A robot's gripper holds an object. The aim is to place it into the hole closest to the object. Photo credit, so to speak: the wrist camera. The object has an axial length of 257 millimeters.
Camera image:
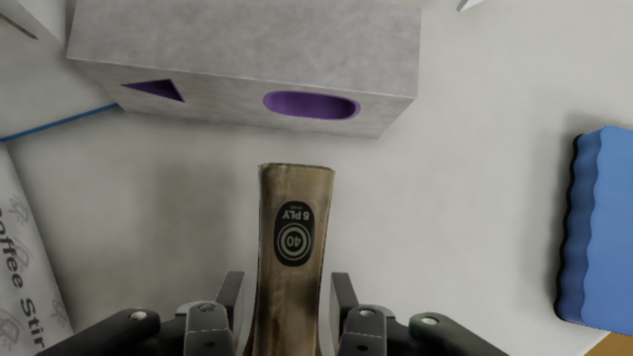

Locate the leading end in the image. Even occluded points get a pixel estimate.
(296, 167)
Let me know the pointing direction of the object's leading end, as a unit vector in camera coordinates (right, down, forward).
[0.08, -0.99, 0.14]
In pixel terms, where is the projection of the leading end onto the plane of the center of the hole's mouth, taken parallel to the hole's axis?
(302, 105)
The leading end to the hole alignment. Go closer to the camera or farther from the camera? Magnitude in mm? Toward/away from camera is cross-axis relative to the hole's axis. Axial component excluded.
Farther, 1 mm
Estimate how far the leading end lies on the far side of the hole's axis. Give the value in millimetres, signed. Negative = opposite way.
-1
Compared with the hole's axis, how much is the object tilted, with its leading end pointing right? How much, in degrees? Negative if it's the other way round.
0
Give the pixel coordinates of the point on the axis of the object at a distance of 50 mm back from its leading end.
(285, 284)
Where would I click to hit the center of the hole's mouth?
(311, 106)
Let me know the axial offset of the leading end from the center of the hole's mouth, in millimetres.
28 mm
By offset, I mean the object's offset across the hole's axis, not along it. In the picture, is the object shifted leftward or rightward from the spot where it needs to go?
It's shifted leftward.
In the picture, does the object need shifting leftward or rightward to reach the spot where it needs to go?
It needs shifting rightward.
